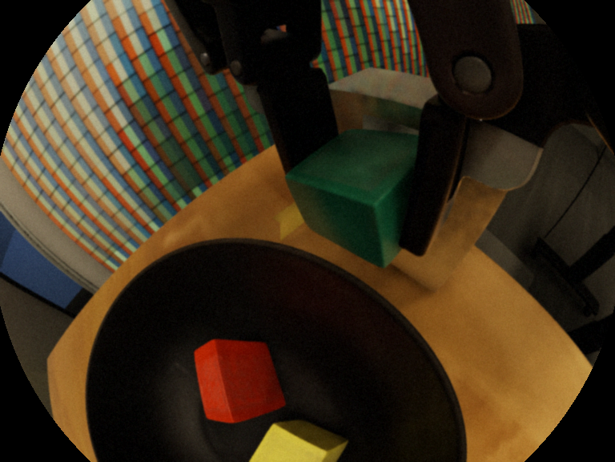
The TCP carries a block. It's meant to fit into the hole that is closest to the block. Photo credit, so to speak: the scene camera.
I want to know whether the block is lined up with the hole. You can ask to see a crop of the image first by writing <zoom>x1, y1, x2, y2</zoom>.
<zoom>300, 40, 500, 240</zoom>
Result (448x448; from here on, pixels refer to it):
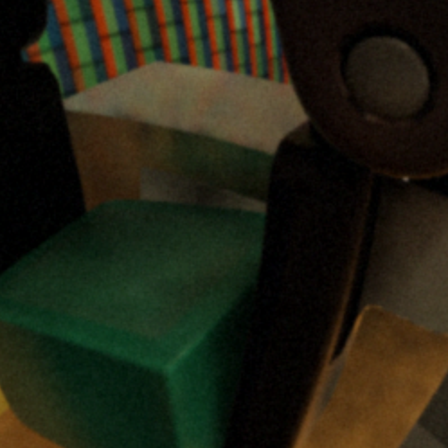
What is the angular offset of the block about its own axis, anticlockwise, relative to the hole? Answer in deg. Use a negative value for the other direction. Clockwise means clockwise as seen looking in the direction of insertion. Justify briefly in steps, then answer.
Across its leading end, its midline runs from [194, 199] to [218, 327]
Matched to the hole, that would run from [211, 203] to [204, 322]
So it's rolled about 14° anticlockwise
So: 14
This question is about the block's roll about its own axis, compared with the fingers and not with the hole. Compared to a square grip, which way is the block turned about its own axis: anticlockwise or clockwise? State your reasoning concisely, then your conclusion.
Across its leading end, its midline runs from [194, 199] to [218, 327]
Square in the fingers, that would run from [209, 202] to [206, 322]
So it's rolled about 12° anticlockwise
So: Anticlockwise
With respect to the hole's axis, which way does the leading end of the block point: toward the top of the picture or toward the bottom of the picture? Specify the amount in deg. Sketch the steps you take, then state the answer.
Leading end at [208, 267]
30 mm back along its center line: [84, 388]
If it were straight, that would be at [85, 390]
The difference has a component of 2.1 px toward the top of the picture
At about 8.04 px/mm, that's 2.1 / 8.04 = 0.3 mm
Its tail end leans asin(0.3 / 30) = 1° that way, so its leading end points toward the bottom of the picture
So: Down, 1 degree
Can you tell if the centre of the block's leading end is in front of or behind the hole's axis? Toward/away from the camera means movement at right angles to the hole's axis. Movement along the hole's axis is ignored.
Behind
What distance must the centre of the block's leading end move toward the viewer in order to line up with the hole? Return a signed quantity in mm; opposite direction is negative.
1.4
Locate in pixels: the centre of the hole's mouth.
[231, 262]
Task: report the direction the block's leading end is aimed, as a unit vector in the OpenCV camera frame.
[0.70, -0.66, 0.27]
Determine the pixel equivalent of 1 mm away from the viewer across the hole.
4.5
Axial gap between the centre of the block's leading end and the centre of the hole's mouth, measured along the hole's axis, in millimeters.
3.4 mm
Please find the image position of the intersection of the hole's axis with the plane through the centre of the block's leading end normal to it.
[222, 272]
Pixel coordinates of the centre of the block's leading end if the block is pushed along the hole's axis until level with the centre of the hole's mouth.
[218, 257]
